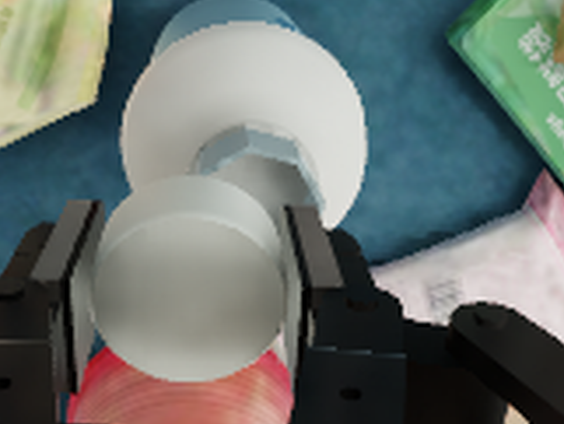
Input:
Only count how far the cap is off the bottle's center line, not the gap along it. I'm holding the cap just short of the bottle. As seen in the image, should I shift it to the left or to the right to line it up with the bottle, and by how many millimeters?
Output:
To the right, 14.4 mm

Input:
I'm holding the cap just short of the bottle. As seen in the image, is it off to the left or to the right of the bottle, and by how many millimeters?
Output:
To the left, 14.4 mm

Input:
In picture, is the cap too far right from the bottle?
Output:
No
